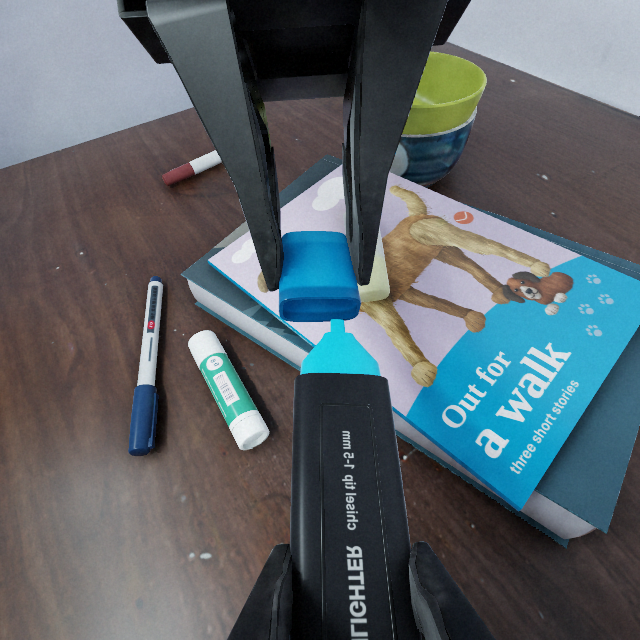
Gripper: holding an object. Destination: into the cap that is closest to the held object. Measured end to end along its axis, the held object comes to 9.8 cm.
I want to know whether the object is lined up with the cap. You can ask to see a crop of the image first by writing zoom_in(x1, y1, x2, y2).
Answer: zoom_in(210, 240, 420, 450)
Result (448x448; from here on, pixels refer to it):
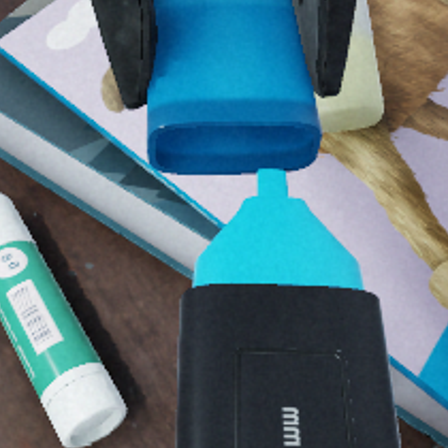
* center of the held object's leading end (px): (271, 170)
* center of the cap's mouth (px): (234, 149)
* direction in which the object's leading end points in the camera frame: [-0.01, -0.76, 0.65]
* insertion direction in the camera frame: [-0.07, -0.81, 0.58]
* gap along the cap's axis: 1.9 mm
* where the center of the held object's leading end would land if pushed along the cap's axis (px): (269, 160)
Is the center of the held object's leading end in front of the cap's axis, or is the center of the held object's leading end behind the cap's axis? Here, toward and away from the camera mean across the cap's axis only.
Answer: behind
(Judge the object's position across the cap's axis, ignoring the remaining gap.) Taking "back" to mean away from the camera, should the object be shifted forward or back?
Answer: forward
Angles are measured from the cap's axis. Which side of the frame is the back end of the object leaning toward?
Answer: Left
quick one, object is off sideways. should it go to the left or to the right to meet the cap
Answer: to the left
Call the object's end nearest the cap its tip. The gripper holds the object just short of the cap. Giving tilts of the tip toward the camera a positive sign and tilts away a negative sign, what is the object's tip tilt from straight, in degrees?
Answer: -5°
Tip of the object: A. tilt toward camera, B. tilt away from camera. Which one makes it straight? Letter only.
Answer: A
